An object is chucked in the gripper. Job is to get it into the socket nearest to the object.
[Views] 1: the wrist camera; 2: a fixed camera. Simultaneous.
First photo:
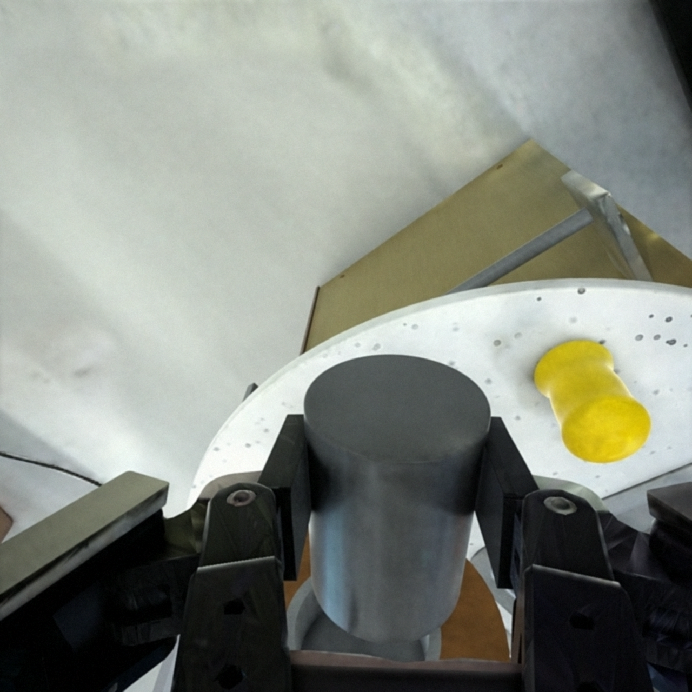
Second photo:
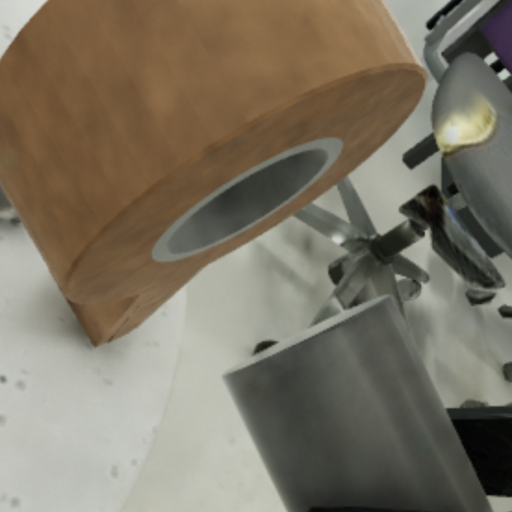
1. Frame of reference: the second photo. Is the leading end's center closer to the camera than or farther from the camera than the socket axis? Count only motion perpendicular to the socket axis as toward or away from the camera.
Closer
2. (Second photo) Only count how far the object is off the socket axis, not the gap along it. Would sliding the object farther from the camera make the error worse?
No
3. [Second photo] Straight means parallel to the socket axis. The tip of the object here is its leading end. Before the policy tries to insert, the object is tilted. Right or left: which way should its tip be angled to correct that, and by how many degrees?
Left, 5 degrees
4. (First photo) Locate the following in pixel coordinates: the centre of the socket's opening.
[361, 628]
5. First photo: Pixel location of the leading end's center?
[385, 571]
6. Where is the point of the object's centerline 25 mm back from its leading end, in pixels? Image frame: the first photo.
[388, 510]
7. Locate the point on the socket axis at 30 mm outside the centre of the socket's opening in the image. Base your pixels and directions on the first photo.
[360, 575]
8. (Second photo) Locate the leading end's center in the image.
[304, 334]
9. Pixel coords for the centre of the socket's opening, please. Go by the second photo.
[247, 205]
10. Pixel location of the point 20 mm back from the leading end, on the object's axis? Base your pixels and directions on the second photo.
[341, 411]
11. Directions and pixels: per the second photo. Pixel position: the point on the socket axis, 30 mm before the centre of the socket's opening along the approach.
[310, 313]
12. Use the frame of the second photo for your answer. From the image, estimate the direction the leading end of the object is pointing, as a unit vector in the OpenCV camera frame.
[-0.44, -0.90, -0.06]
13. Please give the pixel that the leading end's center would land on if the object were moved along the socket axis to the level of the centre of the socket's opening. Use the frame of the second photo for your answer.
[231, 208]
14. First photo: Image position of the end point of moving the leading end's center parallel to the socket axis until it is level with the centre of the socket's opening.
[383, 631]
